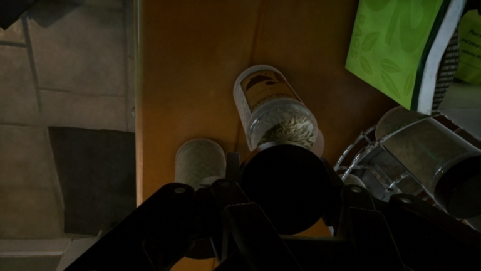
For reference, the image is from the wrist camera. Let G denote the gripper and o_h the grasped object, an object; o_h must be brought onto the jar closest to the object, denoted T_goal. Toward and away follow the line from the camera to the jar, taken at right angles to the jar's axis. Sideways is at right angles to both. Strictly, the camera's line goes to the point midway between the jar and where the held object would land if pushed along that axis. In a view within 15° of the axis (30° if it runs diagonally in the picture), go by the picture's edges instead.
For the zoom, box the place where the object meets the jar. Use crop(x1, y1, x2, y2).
crop(170, 70, 330, 230)
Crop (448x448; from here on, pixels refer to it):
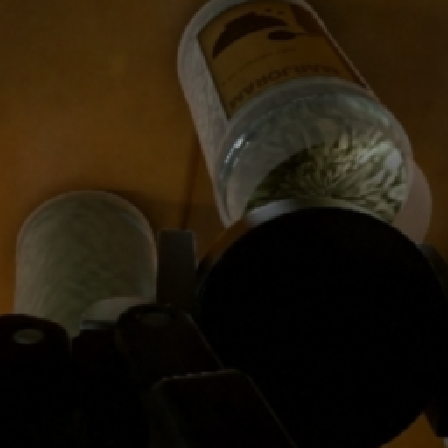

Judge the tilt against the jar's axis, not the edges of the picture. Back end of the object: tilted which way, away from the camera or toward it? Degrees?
Toward the camera, 24°

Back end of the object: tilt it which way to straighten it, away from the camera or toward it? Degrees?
Away from the camera, 24°
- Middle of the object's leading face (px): (307, 318)
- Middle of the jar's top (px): (321, 197)
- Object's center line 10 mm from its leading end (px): (319, 335)
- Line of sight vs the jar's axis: 36 deg
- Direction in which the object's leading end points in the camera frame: [-0.07, -0.13, 0.99]

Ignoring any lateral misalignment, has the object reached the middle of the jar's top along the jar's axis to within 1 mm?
No
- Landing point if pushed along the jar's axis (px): (269, 219)
